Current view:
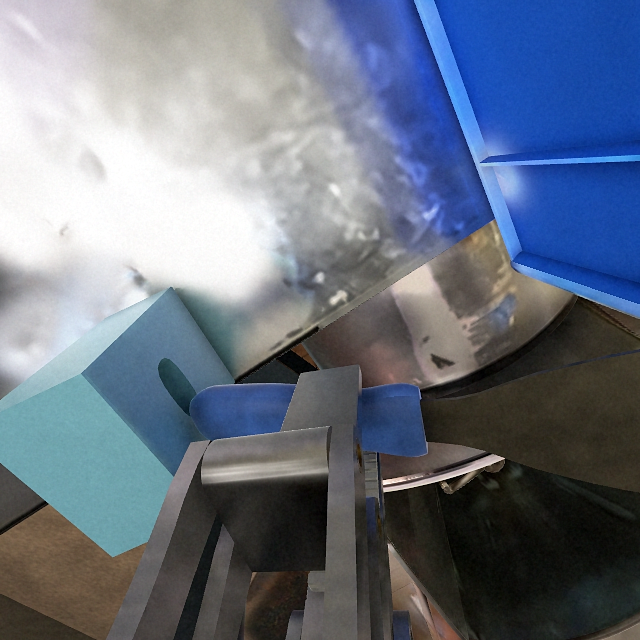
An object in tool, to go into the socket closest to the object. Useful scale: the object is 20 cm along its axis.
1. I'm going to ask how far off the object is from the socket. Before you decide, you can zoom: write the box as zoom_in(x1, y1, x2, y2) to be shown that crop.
zoom_in(90, 200, 440, 550)
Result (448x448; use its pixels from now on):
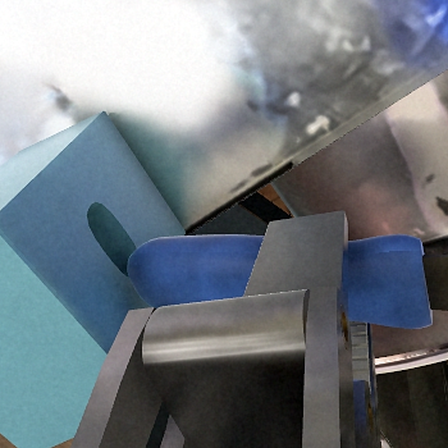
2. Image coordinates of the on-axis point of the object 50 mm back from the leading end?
(254, 278)
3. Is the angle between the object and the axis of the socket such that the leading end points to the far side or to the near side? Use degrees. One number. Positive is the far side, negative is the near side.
20
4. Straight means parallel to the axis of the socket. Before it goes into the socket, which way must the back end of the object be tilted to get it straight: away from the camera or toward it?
The back end must be tilted 20° away from the camera.
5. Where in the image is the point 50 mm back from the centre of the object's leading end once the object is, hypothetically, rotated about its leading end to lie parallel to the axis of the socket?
(257, 221)
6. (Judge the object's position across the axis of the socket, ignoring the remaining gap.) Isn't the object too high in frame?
No
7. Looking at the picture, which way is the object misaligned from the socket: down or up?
Down
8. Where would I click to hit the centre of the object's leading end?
(138, 276)
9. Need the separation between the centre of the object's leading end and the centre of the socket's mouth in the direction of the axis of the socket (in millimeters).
4 mm
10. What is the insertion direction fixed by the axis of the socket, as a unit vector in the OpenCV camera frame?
[-0.91, 0.42, 0.04]
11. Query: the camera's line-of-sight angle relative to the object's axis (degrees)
47°
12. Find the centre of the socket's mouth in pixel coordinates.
(116, 241)
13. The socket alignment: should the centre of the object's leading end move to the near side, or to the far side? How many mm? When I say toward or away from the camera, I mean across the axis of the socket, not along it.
far side, 3 mm
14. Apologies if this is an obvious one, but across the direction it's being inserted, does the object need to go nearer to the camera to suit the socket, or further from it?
further
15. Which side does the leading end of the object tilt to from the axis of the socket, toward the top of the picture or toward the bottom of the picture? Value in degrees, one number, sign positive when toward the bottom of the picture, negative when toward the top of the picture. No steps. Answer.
-19
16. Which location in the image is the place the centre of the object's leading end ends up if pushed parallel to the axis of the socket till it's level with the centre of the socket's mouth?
(128, 280)
